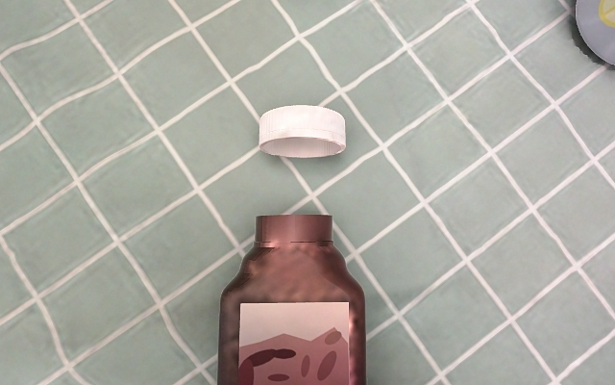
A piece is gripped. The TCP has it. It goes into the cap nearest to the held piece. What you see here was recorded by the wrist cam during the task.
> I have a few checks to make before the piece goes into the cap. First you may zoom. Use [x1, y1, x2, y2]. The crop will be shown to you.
[100, 15, 470, 385]
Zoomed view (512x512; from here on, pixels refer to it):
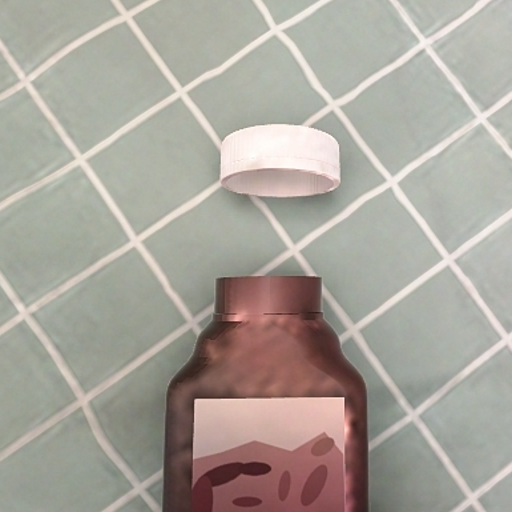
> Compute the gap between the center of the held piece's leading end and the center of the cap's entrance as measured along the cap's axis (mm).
32
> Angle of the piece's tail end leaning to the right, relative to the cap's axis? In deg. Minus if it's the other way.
0.7
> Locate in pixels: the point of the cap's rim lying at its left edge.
(226, 184)
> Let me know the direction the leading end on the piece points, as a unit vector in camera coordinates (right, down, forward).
[-0.01, -0.99, 0.12]
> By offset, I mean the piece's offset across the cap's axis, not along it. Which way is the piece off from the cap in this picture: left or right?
left
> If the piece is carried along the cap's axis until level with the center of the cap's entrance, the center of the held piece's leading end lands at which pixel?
(269, 186)
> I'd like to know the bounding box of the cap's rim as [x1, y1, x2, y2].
[226, 170, 333, 196]
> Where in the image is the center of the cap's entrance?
(280, 184)
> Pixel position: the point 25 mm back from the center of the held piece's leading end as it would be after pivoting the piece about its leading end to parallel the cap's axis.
(268, 352)
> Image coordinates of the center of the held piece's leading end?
(268, 277)
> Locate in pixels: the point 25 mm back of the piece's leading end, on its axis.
(268, 353)
